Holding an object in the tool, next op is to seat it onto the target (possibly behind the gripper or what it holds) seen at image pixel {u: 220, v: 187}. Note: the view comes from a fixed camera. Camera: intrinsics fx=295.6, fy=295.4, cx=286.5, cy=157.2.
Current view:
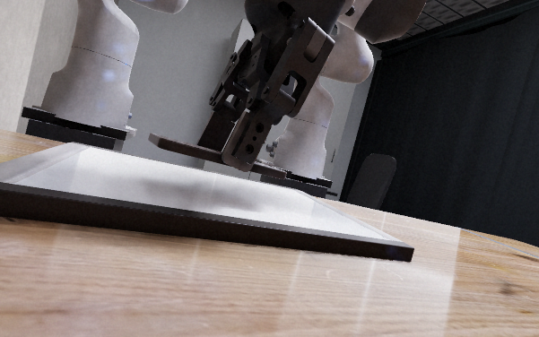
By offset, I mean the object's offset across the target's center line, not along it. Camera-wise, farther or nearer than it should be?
Nearer

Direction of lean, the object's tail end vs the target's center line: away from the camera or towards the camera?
Away

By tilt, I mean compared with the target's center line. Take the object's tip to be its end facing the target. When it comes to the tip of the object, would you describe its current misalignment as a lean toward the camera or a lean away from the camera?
Toward

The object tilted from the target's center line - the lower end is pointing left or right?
Left

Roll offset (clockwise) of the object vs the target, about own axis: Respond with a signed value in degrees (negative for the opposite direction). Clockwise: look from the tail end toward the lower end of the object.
-6.5
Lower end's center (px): [216, 160]
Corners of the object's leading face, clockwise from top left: [146, 139], [253, 167], [288, 181], [158, 148]
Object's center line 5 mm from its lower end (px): [218, 154]
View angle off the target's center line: 80.4°
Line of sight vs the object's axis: 87.0°
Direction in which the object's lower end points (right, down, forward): [-0.28, 0.96, -0.02]
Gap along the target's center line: 28 mm
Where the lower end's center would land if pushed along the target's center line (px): [207, 193]
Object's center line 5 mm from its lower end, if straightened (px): [218, 154]
